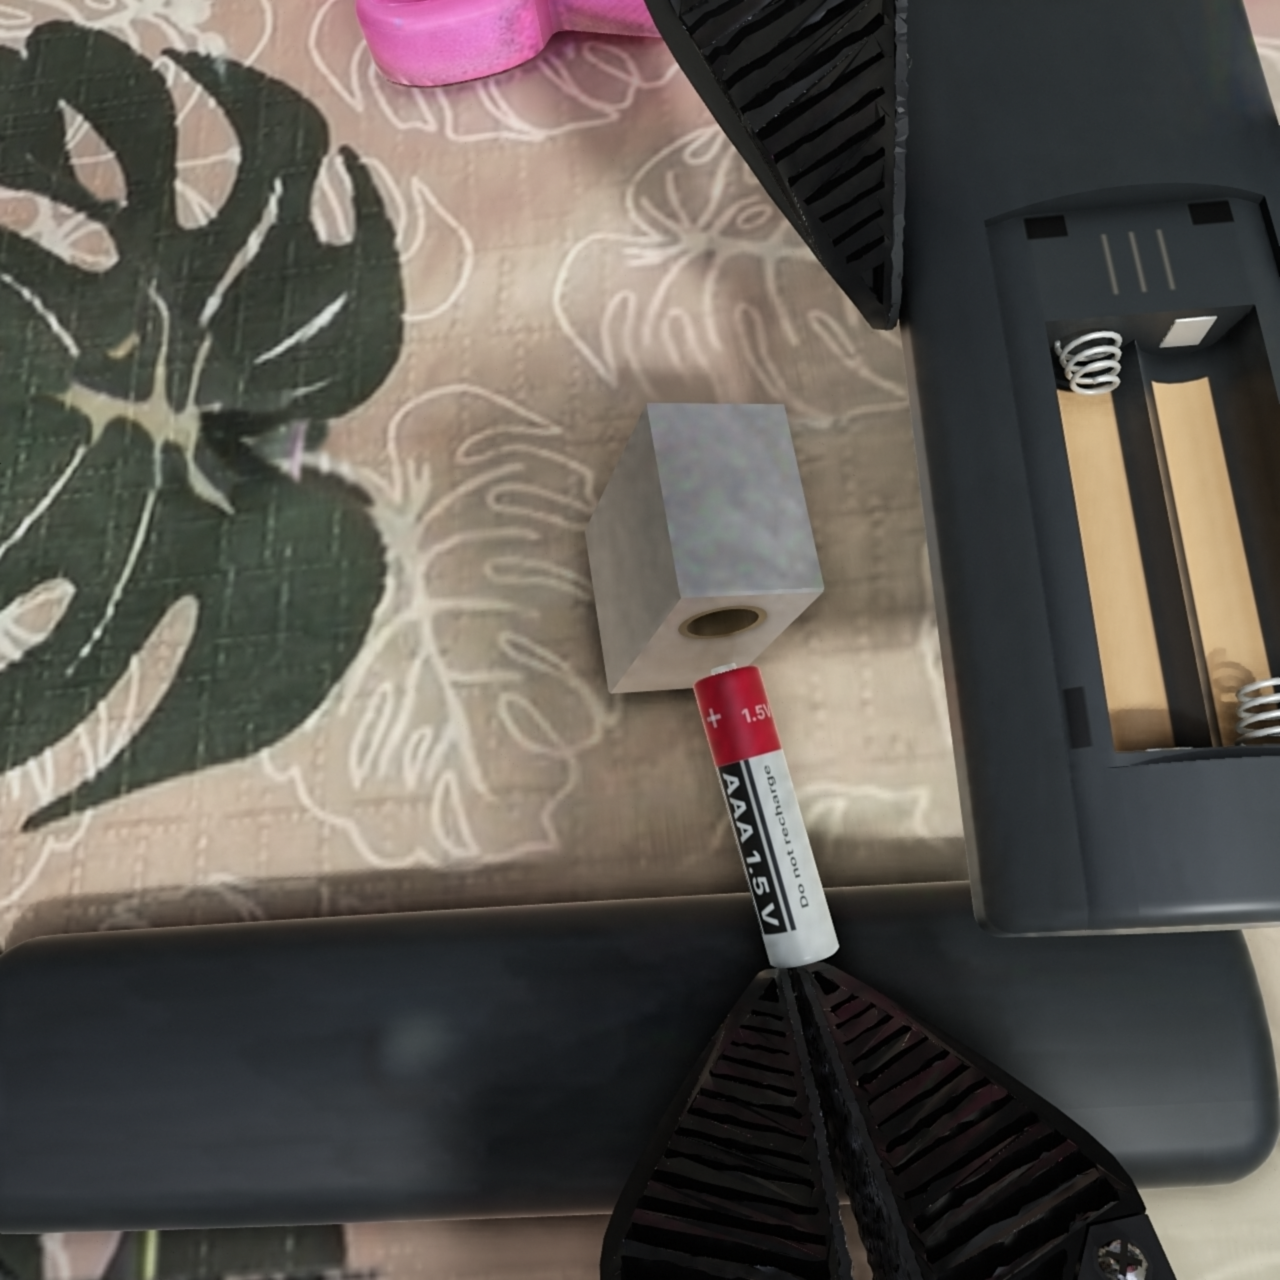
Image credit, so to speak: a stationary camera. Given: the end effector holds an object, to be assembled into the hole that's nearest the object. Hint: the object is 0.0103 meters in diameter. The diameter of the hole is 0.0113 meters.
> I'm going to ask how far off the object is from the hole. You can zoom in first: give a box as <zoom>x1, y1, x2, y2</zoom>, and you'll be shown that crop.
<zoom>500, 550, 920, 970</zoom>
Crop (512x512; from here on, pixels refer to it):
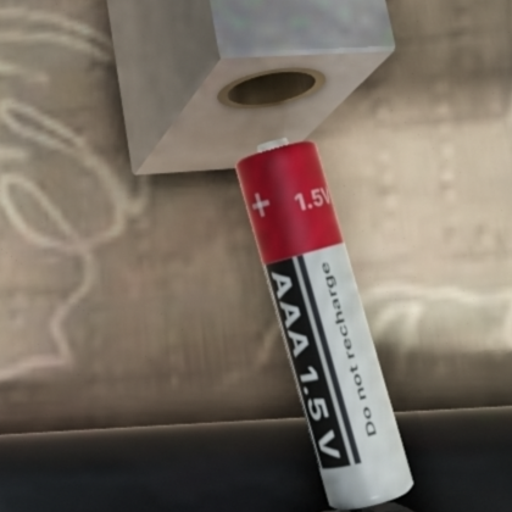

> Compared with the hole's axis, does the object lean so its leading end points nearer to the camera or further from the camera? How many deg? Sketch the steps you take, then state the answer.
If it were straight, the object would be seen about 73° from end-on
It's seen about 86° from end-on
Its rear end leans 86 - 73 = 13° further from the camera, so its leading end points nearer to the camera
Final answer: Nearer, 13 degrees

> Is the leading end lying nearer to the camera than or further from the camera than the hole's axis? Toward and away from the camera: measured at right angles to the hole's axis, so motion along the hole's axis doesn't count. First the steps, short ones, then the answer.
Leading end at (271, 142), hole at (271, 88)
Gap along the axis ≈ 8.1 mm
Pushed straight in, it lands at (260, 81)
Its miss has a component of 9.5 px nearer to the camera
Scale that way ≈ 2.63 px/mm
Offset = 9.5 / 2.63 = 3.6 mm
Final answer: Nearer

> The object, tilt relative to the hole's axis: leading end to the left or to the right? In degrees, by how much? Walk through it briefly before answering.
Leading end at (271, 142)
30 mm back along its center line: (339, 381)
If it were straight, that would be at (316, 385)
The difference has a component of 23.6 px to the right
At about 8.48 px/mm, that's 23.6 / 8.48 = 2.8 mm
Its rear end leans asin(2.8 / 30) = 5° that way, so its leading end points to the left
Final answer: Left, 5 degrees
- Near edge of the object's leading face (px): (271, 138)
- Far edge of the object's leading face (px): (271, 145)
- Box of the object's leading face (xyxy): [232, 130, 310, 153]
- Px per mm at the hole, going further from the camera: 2.6
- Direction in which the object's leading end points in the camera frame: [-0.26, -0.96, 0.11]
